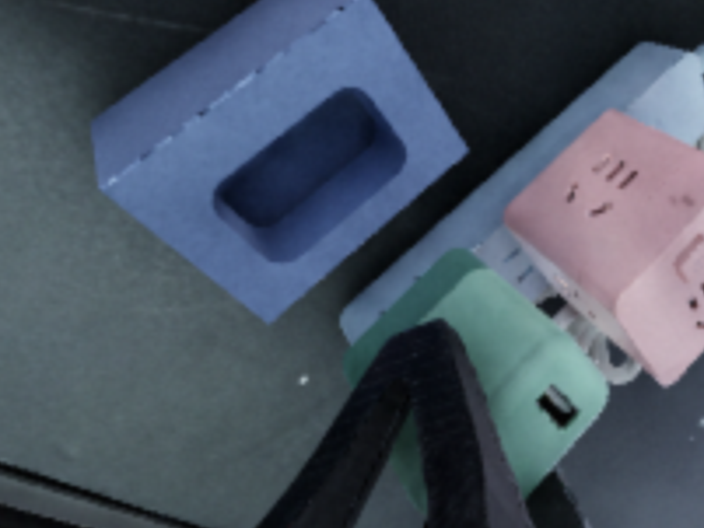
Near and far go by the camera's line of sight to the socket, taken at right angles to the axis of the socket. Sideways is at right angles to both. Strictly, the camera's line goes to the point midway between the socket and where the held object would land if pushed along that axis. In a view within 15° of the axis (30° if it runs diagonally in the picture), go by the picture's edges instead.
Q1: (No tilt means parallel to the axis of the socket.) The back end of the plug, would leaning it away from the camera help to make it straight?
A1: Yes
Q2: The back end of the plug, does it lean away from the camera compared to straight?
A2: No
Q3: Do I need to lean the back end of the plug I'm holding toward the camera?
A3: No.
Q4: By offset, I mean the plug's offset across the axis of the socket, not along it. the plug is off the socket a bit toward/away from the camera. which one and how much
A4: away, 38 mm
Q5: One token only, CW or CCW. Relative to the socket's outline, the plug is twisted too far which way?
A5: CCW
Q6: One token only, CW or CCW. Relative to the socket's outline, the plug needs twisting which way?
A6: CW
